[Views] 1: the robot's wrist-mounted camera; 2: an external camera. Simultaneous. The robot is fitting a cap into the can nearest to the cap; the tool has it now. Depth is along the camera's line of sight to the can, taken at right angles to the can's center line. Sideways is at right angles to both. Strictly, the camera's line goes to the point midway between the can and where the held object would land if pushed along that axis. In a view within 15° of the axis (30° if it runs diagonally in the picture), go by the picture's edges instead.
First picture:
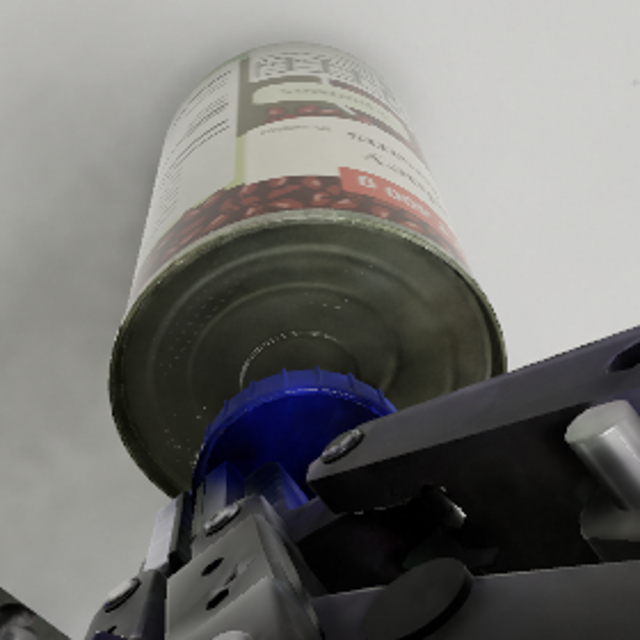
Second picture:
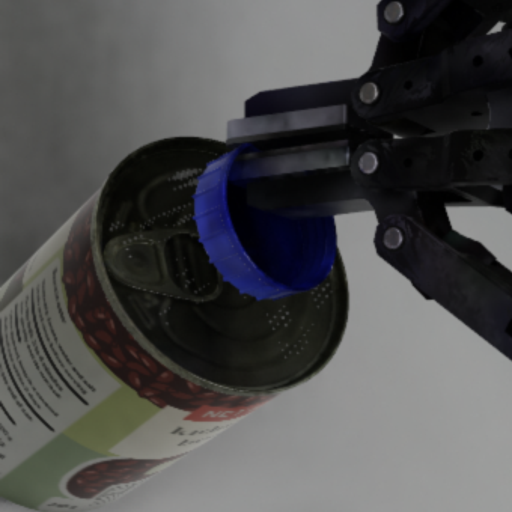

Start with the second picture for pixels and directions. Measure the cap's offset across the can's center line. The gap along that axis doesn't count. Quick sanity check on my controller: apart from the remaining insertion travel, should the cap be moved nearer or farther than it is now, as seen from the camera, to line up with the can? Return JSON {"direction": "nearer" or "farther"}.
{"direction": "farther"}
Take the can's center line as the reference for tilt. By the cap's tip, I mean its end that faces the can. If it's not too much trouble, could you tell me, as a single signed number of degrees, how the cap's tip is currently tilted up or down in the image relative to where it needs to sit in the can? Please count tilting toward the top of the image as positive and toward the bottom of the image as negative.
+13°
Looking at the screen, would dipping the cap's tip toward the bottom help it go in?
Yes
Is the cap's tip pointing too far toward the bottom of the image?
No
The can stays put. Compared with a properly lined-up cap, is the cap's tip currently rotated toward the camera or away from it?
The tip is rotated 6° toward the camera.
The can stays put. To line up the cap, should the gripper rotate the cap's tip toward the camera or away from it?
Rotate the tip 6° away from the camera.
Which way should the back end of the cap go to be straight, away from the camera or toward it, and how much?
Toward the camera, 6 degrees.
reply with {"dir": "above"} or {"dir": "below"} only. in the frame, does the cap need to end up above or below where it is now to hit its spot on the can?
{"dir": "below"}
